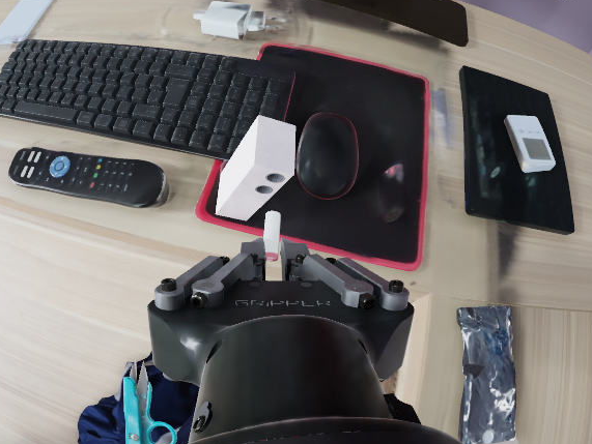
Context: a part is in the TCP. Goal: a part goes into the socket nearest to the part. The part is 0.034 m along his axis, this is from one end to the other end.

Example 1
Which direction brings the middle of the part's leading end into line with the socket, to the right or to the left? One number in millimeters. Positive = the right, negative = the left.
0
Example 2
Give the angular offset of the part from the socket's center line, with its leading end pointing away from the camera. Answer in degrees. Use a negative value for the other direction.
6.6
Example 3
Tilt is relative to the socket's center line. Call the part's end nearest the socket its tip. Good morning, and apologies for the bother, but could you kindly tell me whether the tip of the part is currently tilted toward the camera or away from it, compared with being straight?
Away
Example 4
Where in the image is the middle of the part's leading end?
(273, 213)
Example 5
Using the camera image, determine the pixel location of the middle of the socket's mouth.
(275, 178)
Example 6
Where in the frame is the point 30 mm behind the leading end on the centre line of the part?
(270, 255)
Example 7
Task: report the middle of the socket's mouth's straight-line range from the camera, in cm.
25.4 cm
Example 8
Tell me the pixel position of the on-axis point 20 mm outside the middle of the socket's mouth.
(273, 204)
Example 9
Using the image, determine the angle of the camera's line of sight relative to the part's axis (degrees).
60.7°
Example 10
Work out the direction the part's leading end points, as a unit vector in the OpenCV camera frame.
[0.09, -0.83, 0.55]
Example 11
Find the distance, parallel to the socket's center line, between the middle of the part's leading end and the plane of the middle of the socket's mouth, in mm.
26 mm
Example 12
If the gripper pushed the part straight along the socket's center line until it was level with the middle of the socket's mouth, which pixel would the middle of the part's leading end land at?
(275, 178)
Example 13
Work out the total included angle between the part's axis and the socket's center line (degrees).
6.7°
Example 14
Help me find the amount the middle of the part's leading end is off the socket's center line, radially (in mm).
0 mm
